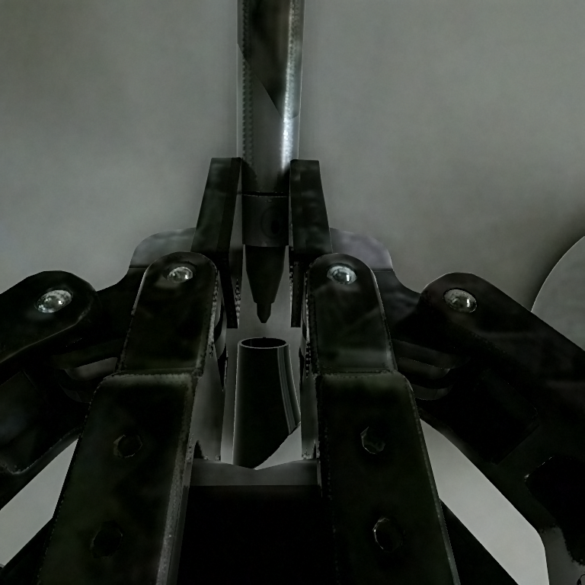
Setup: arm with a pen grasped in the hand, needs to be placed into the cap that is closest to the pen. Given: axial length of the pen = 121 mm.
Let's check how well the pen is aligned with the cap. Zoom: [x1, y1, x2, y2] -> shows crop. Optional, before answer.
[170, 230, 330, 390]
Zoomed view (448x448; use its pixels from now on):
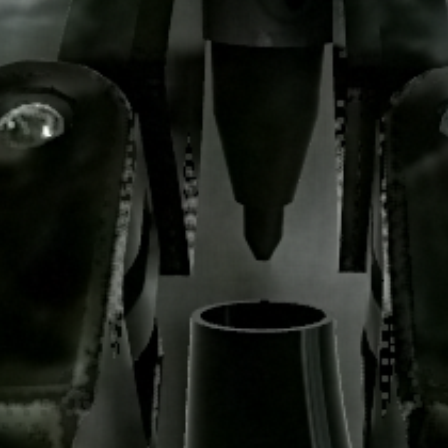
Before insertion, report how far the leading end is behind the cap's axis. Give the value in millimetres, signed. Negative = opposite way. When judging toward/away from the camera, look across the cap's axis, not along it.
-7
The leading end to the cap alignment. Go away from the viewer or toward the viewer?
Away
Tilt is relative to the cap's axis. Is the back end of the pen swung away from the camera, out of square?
No
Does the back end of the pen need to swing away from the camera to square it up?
Yes
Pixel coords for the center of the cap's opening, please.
(263, 315)
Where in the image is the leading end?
(262, 260)
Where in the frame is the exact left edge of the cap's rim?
(200, 315)
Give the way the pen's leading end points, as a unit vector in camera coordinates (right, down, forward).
[-0.04, 0.95, 0.31]
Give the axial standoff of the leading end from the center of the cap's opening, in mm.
7 mm
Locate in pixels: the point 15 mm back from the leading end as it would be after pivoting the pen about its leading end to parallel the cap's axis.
(263, 113)
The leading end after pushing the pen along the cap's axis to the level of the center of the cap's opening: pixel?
(262, 331)
